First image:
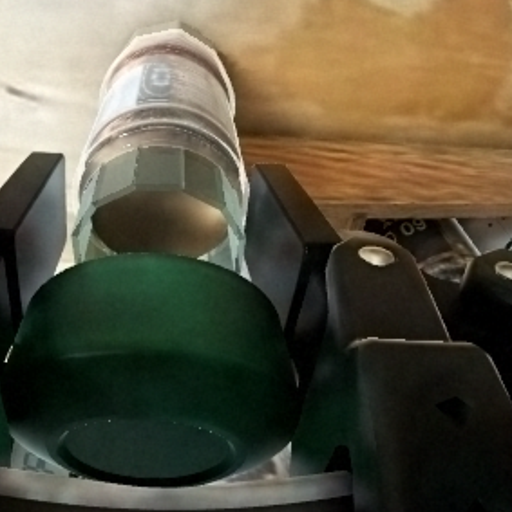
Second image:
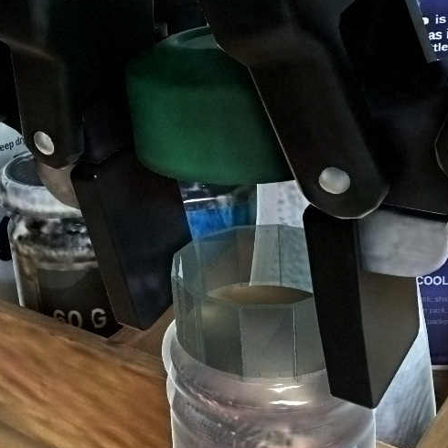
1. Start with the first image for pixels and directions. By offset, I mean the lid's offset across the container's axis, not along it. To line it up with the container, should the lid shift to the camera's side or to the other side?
the other side
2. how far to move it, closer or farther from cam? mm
farther, 2.6 mm
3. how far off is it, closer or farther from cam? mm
closer, 2.6 mm
